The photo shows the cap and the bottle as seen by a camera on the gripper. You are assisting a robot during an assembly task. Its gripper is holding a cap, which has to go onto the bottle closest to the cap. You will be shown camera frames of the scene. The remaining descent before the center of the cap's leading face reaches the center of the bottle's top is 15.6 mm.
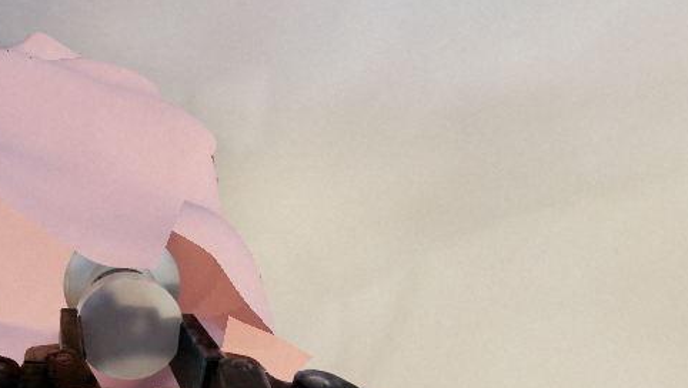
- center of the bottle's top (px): (122, 302)
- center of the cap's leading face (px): (125, 320)
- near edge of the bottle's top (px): (117, 267)
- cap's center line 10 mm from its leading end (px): (128, 328)
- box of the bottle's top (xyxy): [86, 267, 159, 336]
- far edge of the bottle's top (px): (126, 336)
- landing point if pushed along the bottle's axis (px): (123, 308)
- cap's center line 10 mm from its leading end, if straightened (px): (126, 330)
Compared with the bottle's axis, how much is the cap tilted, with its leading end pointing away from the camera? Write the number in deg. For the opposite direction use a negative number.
2
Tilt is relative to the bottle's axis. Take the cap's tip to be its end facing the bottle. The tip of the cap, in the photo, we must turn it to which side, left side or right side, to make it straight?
right
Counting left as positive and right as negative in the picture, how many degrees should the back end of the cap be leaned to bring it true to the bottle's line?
5°
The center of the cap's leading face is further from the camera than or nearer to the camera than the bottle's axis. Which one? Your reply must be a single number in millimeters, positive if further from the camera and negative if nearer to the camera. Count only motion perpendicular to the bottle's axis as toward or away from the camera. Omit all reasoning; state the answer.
2.6
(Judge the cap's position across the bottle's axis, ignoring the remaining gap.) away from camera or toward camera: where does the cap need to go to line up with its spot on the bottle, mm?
toward camera, 2.6 mm
